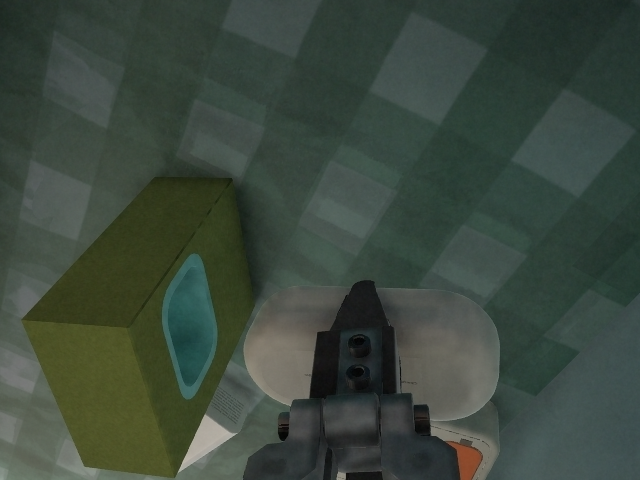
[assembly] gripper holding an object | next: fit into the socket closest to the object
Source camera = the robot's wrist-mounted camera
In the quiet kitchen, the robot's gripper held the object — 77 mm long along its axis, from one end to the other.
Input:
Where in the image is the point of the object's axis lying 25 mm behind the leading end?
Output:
(326, 348)

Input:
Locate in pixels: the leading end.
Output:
(252, 343)

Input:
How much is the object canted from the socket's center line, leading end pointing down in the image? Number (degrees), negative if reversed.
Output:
0.8

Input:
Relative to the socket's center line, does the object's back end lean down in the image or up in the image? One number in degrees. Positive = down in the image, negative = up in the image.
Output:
-0.8

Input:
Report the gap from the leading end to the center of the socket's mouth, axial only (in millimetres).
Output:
33

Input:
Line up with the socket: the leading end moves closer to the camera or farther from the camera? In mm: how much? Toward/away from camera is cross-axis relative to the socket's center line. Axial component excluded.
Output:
28 mm farther

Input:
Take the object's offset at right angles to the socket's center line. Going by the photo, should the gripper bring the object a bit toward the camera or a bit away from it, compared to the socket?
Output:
A bit away from the camera, 28 mm.

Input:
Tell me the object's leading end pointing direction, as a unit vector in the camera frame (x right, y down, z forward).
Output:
[-0.96, -0.01, 0.29]

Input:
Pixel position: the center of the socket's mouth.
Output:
(192, 326)

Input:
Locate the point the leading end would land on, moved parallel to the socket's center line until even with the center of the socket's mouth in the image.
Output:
(157, 336)

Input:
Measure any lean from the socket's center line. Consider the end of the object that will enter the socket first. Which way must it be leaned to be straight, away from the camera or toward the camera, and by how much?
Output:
Toward the camera, 4.8°
